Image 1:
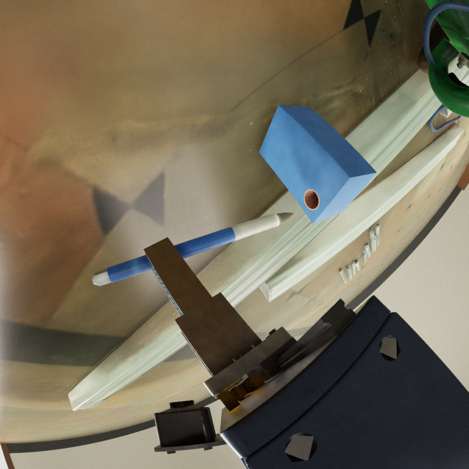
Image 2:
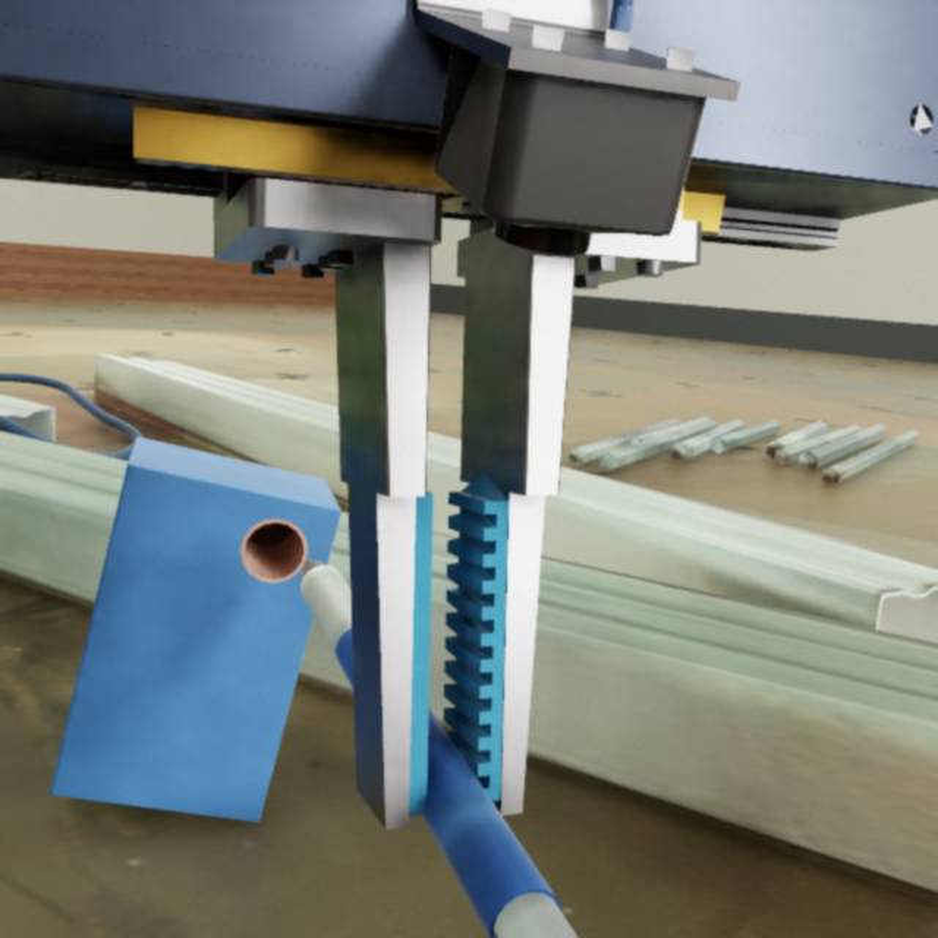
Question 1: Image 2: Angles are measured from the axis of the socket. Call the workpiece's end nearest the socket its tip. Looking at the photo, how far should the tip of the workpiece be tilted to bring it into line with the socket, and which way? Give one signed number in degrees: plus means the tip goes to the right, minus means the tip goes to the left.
5°

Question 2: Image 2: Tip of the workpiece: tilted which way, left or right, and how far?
5° to the left

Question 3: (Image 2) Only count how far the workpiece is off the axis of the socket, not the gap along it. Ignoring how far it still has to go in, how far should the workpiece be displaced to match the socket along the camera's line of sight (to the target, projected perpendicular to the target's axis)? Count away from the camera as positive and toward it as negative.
+0.9 mm

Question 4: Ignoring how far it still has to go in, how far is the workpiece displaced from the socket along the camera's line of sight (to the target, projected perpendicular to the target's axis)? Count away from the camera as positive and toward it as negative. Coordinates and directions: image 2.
-0.9 mm

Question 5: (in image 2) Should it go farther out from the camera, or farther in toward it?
Farther out from the camera, 0.9 mm.

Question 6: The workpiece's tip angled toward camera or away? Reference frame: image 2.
toward

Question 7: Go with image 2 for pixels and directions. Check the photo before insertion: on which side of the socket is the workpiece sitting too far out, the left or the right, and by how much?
The right, 7.1 mm
